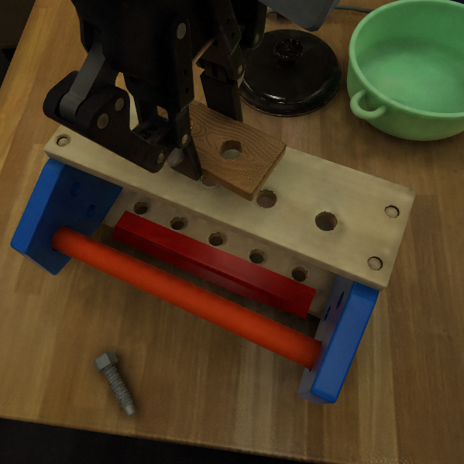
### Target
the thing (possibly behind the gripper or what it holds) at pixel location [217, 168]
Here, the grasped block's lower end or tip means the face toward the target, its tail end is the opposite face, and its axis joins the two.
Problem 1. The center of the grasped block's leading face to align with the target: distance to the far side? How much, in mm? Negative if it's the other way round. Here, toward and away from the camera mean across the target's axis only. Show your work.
Lower end at [208, 146], target at [217, 168]
Gap along the axis ≈ 23.1 mm
Pushed straight on, it lands at [209, 165]
Its miss has a component of 2.9 px to the far side
Scale that way ≈ 1.24 px/mm
Offset = 2.9 / 1.24 = 2.3 mm
Final answer: -2.3

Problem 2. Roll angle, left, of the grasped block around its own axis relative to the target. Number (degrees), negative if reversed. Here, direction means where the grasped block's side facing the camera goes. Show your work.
Across its lower end, its midline runs from [153, 118] to [269, 177]
Matched to the target, that would run from [147, 126] to [274, 168]
So it's rolled about 9° left
Final answer: +9

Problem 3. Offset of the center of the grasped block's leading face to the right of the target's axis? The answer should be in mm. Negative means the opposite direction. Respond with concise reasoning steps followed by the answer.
Lower end at [208, 146], target at [217, 168]
Gap along the axis ≈ 23.1 mm
Pushed straight on, it lands at [209, 165]
Its miss has a component of 7.1 px left
Scale that way ≈ 1.46 px/mm
Offset = 7.1 / 1.46 = 4.9 mm
Final answer: -4.9
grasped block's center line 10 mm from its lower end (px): [206, 136]
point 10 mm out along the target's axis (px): [216, 160]
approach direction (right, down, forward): [0.08, 0.41, 0.91]
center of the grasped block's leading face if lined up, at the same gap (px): [216, 148]
